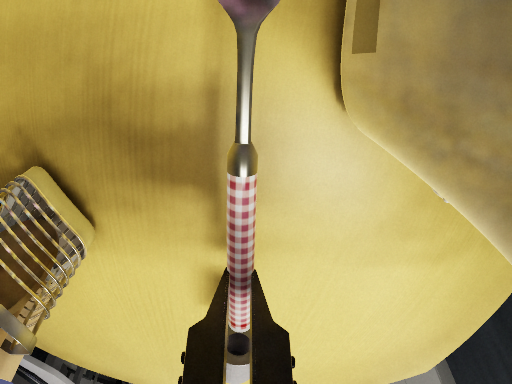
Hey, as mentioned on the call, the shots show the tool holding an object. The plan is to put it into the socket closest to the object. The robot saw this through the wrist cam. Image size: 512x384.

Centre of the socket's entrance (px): [238, 344]
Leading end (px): [240, 323]
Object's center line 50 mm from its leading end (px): [240, 267]
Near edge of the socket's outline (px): [236, 355]
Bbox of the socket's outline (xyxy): [224, 333, 251, 355]
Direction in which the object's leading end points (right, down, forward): [-0.05, 0.87, 0.49]
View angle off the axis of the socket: 26°
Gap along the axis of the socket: 22.8 mm
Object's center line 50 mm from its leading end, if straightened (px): [249, 267]
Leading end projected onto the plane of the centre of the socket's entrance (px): [237, 340]
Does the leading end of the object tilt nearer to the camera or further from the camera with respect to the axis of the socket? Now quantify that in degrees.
Further, 1°
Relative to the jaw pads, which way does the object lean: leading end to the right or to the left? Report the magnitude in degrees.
Right, 1°
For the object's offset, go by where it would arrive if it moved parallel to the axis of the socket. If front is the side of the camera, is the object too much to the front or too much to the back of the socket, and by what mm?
Too much to the back, 2.9 mm.
